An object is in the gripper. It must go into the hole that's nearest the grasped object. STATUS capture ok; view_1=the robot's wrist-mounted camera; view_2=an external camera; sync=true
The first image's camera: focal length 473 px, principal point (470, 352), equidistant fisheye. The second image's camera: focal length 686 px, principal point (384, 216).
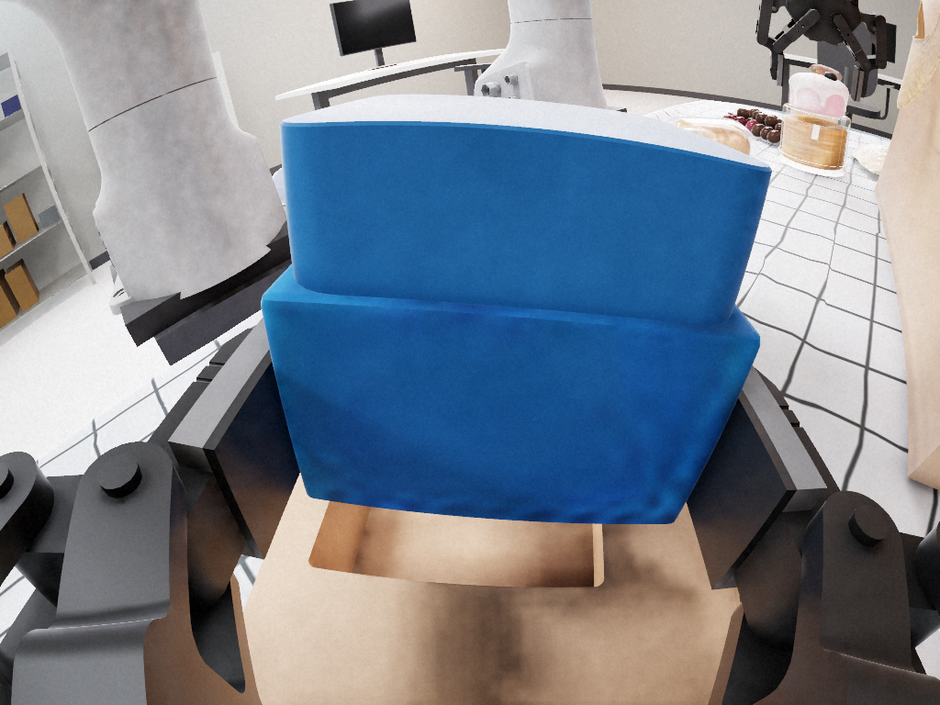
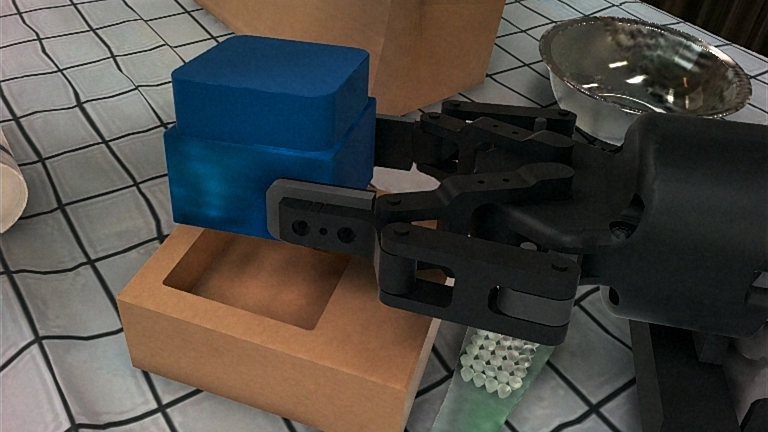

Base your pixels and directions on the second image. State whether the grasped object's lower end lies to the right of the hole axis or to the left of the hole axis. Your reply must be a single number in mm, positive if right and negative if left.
4.6

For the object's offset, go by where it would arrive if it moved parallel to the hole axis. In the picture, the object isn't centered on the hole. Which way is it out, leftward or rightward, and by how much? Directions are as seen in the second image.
Rightward, 4.6 mm

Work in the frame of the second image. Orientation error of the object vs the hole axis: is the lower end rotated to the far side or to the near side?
Near side

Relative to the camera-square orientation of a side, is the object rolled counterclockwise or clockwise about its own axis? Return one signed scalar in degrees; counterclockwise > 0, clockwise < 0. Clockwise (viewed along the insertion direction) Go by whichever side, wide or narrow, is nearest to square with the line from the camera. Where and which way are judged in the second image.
-22

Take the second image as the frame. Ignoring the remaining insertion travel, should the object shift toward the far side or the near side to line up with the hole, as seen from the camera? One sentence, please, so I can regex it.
It should shift toward the near side.

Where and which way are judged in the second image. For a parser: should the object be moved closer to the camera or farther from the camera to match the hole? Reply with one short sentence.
It should be moved closer to the camera.

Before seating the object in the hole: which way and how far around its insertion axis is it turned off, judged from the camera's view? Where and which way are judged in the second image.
counterclockwise 3°

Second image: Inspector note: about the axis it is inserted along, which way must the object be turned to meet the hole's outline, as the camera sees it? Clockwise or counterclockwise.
clockwise

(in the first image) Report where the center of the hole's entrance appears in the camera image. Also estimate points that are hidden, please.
(465, 463)

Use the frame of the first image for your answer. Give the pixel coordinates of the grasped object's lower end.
(498, 396)

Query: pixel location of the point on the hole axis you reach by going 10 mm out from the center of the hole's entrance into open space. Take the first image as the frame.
(459, 436)

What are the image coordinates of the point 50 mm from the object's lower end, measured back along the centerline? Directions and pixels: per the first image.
(522, 150)

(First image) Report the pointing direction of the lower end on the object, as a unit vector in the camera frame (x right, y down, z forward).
[-0.05, 0.83, 0.56]

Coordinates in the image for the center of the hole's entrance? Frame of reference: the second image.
(270, 253)

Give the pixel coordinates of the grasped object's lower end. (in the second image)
(280, 197)

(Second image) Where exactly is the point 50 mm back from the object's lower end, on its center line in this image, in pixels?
(276, 80)

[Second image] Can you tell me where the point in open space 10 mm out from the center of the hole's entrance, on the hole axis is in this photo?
(270, 236)

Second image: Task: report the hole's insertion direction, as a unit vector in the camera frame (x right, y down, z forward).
[-0.09, 0.75, 0.65]

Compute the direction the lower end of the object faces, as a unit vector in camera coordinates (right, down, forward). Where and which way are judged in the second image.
[-0.05, 0.87, 0.50]

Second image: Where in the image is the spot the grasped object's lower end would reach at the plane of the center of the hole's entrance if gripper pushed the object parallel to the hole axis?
(281, 238)

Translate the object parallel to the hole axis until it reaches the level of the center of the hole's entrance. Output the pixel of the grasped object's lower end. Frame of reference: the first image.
(506, 464)
